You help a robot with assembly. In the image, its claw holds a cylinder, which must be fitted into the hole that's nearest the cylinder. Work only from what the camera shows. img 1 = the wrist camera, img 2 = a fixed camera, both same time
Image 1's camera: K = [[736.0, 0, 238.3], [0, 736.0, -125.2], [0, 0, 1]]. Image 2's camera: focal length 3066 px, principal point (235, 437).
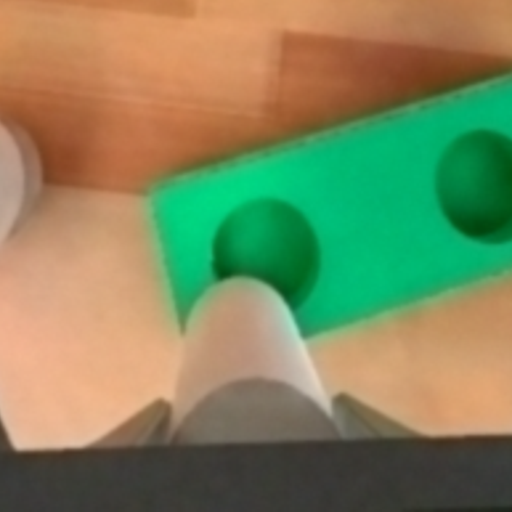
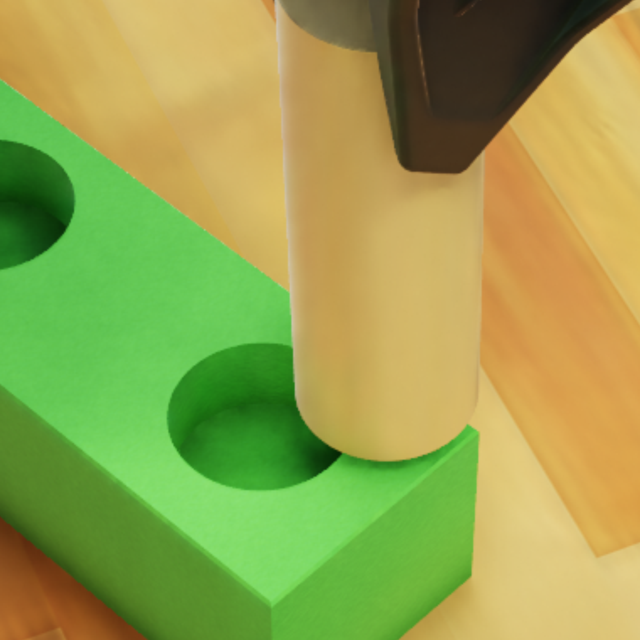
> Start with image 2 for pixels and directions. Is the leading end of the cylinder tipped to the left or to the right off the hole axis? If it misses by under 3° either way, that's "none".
none

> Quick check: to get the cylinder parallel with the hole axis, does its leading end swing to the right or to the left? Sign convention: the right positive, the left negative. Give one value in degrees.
-1.1

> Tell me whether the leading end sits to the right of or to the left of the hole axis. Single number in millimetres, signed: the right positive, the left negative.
20.2

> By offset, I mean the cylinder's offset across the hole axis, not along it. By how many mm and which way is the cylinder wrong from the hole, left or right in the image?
20.2 mm right

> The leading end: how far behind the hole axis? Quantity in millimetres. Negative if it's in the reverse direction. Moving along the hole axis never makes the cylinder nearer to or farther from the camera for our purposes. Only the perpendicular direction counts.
3.3

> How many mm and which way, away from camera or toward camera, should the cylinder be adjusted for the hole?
3.3 mm toward the camera.

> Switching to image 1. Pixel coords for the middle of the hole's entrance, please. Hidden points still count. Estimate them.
(265, 257)

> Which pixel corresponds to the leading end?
(240, 339)

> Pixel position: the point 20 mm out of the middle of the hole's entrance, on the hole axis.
(269, 270)

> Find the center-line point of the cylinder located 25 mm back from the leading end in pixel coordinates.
(243, 366)

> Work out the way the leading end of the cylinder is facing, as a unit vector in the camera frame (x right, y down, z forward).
[-0.03, 0.34, 0.94]

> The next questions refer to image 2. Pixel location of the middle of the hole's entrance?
(261, 415)

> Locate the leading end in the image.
(386, 388)

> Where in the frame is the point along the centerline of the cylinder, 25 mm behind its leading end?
(385, 286)

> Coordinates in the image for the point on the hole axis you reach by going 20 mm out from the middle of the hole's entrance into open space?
(258, 335)

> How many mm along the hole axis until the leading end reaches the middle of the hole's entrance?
2.5 mm

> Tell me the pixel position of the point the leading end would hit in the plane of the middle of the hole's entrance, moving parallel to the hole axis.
(386, 398)

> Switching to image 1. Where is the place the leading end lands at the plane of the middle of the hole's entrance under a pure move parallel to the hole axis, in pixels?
(240, 337)

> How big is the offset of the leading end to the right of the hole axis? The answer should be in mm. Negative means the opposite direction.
-7.1

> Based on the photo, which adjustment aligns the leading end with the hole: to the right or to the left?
right
